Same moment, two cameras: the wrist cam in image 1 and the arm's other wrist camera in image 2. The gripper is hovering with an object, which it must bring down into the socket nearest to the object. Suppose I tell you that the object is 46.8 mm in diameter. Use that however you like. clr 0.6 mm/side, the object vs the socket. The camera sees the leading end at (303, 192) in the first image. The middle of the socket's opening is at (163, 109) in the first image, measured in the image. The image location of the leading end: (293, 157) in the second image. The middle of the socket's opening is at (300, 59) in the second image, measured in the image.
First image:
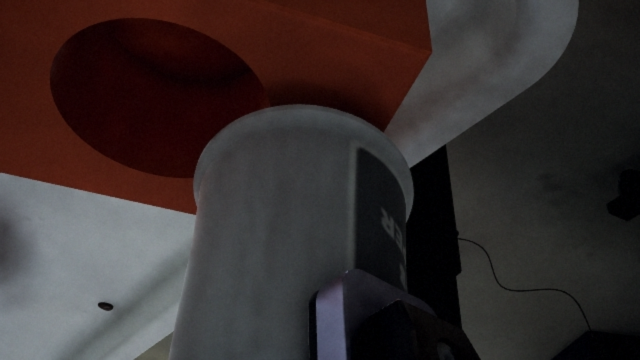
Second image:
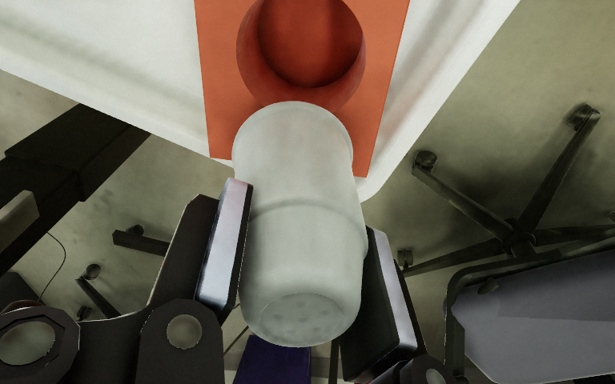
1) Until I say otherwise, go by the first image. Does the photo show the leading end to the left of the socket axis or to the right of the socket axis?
right
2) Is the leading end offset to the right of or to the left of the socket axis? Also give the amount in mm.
right, 33.1 mm
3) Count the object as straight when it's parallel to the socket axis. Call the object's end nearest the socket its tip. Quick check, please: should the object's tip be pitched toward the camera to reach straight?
Yes
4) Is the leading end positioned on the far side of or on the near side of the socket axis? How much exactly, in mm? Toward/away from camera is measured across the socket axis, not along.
far side, 1.8 mm
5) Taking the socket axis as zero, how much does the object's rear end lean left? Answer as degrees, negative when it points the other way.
1.8
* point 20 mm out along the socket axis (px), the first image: (142, 178)
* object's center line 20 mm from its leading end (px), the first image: (298, 262)
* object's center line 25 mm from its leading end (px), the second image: (295, 194)
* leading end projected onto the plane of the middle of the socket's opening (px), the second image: (297, 139)
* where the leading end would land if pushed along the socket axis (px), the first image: (307, 141)
